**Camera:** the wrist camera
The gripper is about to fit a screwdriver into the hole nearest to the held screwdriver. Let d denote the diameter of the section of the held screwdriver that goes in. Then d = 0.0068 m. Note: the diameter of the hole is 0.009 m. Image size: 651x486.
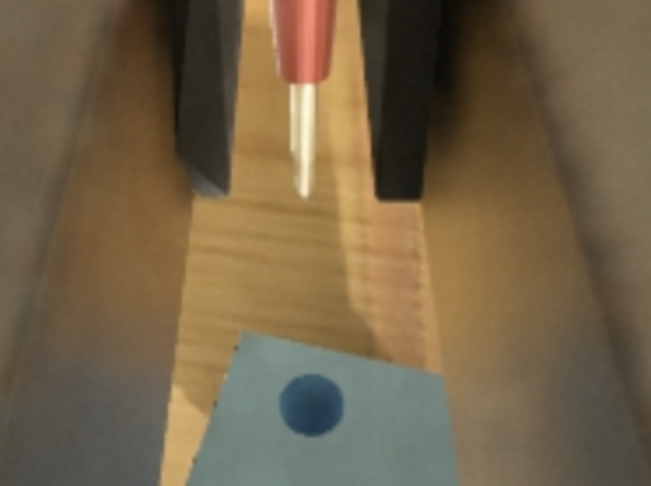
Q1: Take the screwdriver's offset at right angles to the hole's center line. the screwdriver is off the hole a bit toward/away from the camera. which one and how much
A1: away, 3 mm
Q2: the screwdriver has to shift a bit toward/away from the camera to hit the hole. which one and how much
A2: toward, 3 mm
